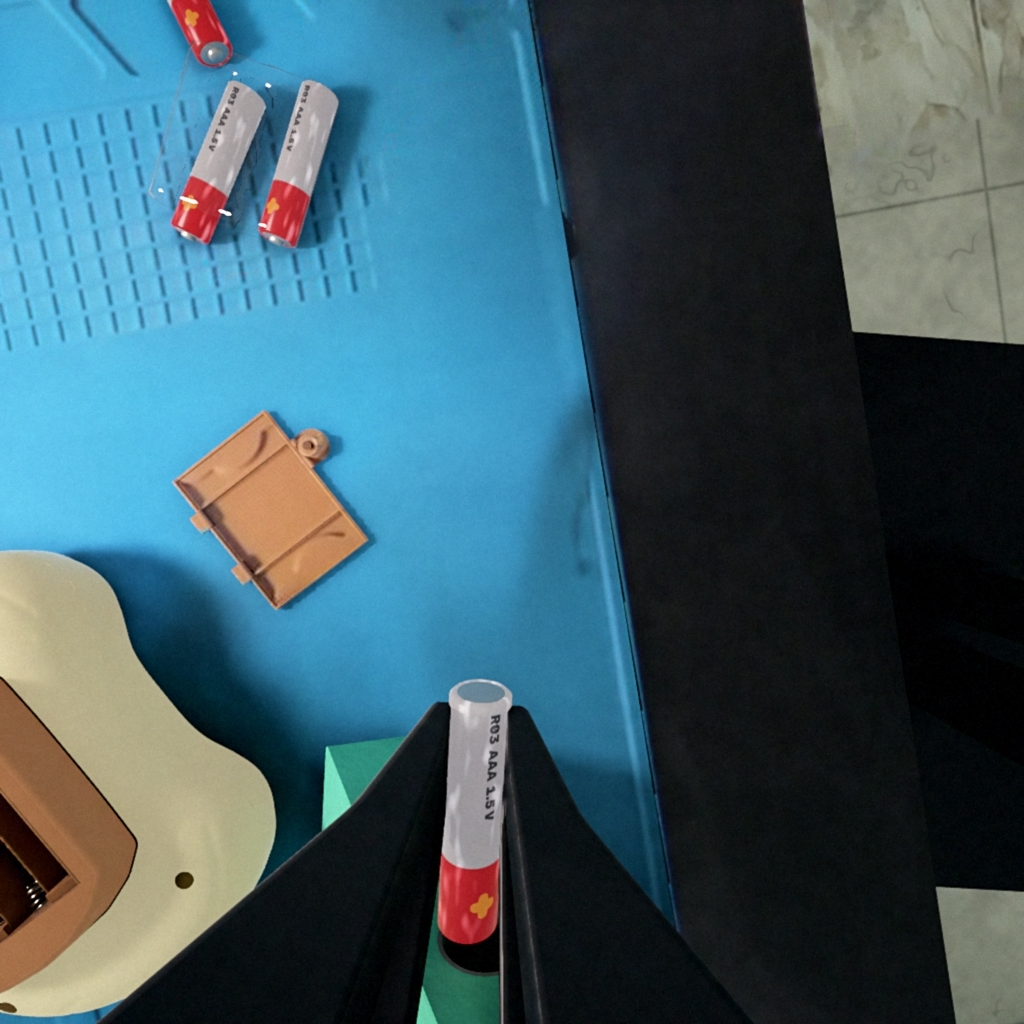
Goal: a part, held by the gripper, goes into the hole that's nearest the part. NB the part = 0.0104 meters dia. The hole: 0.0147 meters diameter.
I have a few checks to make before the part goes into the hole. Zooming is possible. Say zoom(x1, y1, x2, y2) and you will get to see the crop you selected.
zoom(290, 694, 620, 1024)
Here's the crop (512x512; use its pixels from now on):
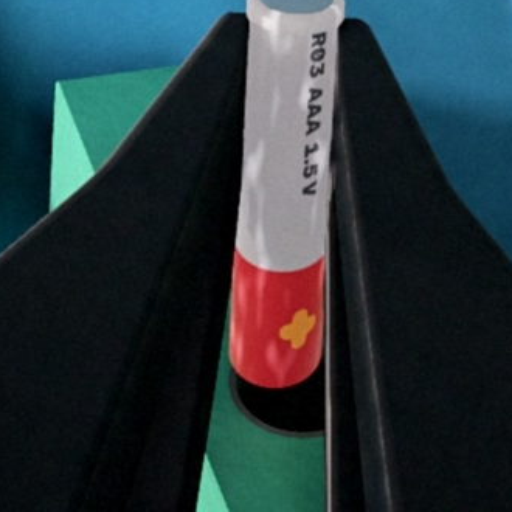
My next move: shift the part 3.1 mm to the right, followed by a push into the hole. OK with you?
No. Swing the part's rear end 5° away from the viewer, pivoting on its leading end. Then make that move, and guide it straight in.
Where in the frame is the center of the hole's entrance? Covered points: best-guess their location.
(300, 379)
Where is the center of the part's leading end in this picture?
(274, 361)
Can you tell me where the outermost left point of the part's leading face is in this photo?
(229, 359)
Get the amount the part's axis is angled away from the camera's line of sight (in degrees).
47°
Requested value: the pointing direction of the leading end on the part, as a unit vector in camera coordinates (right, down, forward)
[-0.06, 0.99, 0.15]
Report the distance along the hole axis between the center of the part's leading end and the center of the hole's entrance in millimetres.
2.1 mm
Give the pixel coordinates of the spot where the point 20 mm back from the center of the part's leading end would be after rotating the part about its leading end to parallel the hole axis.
(285, 191)
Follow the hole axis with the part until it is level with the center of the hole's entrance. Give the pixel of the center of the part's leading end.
(273, 378)
